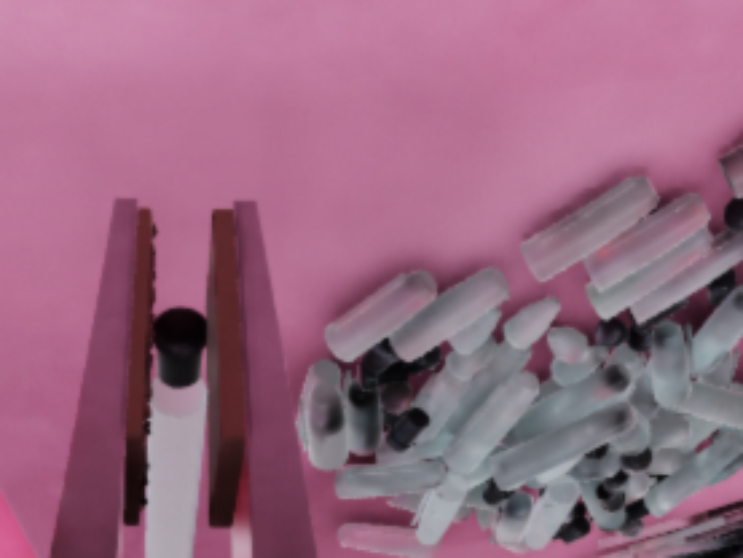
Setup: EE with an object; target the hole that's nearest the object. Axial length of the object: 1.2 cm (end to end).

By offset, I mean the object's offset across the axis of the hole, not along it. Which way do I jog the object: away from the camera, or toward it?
toward
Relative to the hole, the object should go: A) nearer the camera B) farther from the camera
A
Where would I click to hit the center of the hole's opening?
[178, 393]
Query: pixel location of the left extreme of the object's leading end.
[157, 371]
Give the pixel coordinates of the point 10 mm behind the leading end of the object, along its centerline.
[180, 331]
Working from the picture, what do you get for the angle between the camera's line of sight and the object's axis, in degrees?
39.1°
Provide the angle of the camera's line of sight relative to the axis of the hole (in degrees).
34.2°
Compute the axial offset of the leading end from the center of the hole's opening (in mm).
3 mm
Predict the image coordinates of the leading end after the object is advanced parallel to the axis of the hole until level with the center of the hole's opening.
[178, 380]
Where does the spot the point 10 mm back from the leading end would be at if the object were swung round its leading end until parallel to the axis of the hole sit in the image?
[180, 334]
